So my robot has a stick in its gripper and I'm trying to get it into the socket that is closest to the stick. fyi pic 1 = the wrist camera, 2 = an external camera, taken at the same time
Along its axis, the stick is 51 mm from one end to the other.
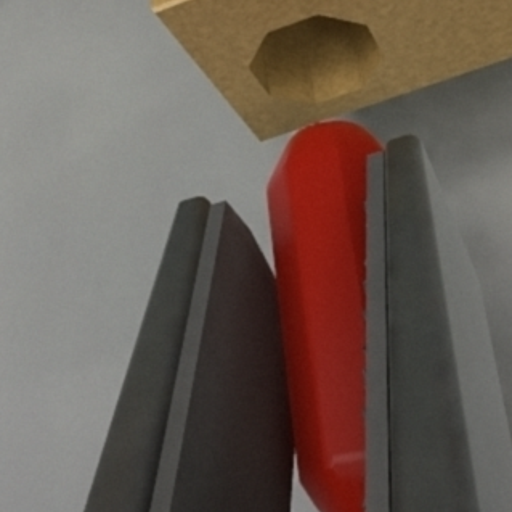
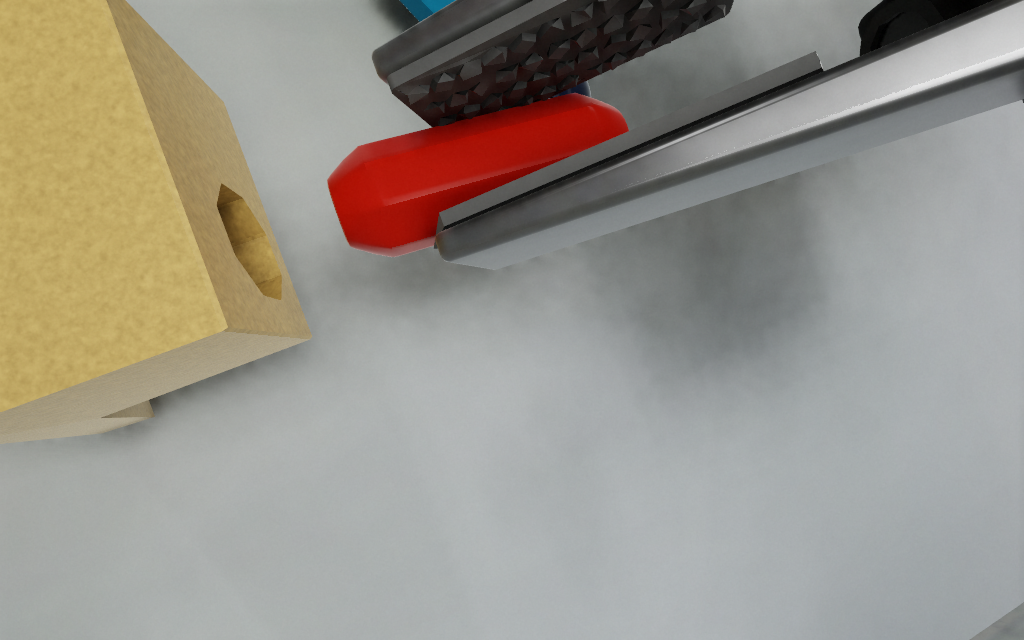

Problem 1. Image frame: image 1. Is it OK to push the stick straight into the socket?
Not yet. Swing the stick's tail end 7° to the near side, pivoting on its leading end. Then push it straight in.
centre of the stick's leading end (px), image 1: (328, 140)
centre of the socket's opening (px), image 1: (316, 61)
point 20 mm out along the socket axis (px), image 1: (334, 176)
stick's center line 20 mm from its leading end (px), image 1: (348, 276)
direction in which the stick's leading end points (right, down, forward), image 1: [-0.13, -0.88, 0.45]
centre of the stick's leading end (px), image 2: (337, 214)
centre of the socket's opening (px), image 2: (252, 244)
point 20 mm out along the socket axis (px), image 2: (373, 201)
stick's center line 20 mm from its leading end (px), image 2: (456, 182)
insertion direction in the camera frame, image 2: [-0.93, 0.36, -0.10]
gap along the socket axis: 14.0 mm
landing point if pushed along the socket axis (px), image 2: (252, 244)
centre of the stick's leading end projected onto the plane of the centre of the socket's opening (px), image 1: (316, 61)
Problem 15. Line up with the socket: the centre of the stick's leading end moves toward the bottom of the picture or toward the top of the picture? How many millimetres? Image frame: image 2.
0.0 mm
